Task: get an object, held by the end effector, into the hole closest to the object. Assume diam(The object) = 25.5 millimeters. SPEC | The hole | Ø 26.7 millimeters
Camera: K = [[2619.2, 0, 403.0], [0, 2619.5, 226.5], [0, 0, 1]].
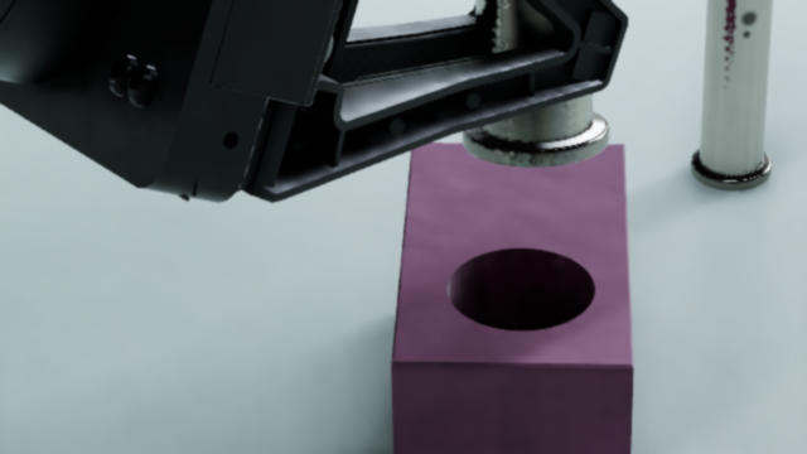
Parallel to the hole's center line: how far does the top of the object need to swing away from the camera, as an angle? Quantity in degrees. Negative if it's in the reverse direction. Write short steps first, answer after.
Leading end at (535, 143)
20 mm back along its center line: (534, 33)
If it were straight, that would be at (536, 41)
The difference has a component of 10.7 px farther from the camera
At about 2.83 px/mm, that's 10.7 / 2.83 = 3.8 mm
Its top leans asin(3.8 / 20) = 11° that way, so its leading end points closer to the camera
Answer: -11
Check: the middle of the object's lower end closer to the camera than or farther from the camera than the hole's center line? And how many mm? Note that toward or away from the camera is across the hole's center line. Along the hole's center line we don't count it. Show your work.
Leading end at (535, 143), hole at (521, 288)
Gap along the axis ≈ 32.2 mm
Pushed straight in, it lands at (534, 296)
Its miss has a component of 7.7 px closer to the camera
Scale that way ≈ 3.11 px/mm
Offset = 7.7 / 3.11 = 2.5 mm
Answer: 2.5 mm closer
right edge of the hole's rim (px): (595, 289)
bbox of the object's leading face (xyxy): [462, 118, 609, 168]
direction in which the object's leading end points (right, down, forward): [0.03, 0.93, 0.37]
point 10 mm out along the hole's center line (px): (521, 242)
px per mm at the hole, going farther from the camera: 3.1
